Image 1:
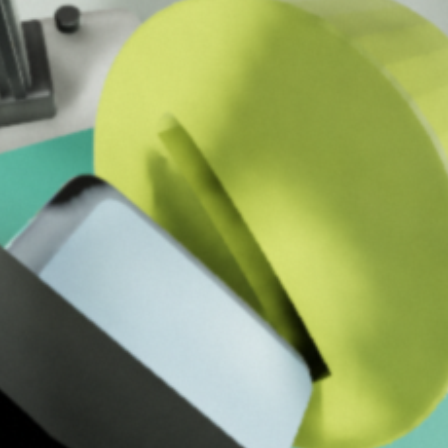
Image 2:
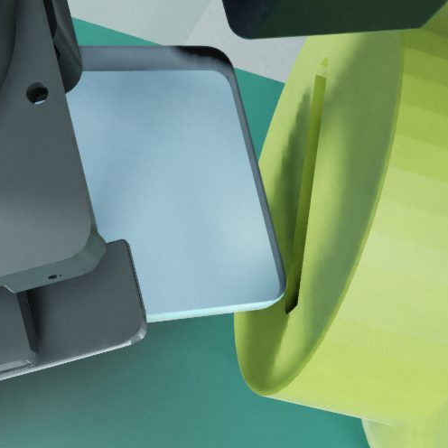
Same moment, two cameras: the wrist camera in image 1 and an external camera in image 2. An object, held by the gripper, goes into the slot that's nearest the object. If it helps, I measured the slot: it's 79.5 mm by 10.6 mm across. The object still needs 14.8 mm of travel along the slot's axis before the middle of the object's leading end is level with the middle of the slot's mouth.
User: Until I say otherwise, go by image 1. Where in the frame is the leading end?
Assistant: (203, 273)

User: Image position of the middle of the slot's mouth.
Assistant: (242, 245)

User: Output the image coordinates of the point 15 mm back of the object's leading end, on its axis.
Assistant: (178, 315)

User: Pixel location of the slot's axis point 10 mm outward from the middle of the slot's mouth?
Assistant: (216, 259)

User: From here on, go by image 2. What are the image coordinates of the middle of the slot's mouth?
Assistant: (307, 181)

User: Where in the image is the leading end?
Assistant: (256, 173)

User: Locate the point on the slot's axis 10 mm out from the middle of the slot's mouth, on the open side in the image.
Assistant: (274, 172)

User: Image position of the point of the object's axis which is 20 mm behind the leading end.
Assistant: (193, 177)

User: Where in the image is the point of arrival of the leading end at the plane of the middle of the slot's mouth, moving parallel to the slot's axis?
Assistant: (305, 187)

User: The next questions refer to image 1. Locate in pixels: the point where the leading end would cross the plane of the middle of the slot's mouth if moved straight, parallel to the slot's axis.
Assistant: (242, 251)

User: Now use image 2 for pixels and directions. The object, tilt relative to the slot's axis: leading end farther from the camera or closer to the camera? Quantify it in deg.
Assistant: 18° farther

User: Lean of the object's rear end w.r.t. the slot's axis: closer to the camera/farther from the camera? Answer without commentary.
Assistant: closer

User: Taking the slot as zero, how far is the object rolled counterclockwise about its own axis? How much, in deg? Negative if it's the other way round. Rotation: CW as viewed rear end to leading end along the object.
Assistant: +1

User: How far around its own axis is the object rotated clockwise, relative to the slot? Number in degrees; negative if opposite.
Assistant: -1

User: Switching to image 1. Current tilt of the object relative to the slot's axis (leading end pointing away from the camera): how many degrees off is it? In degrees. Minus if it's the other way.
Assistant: +10
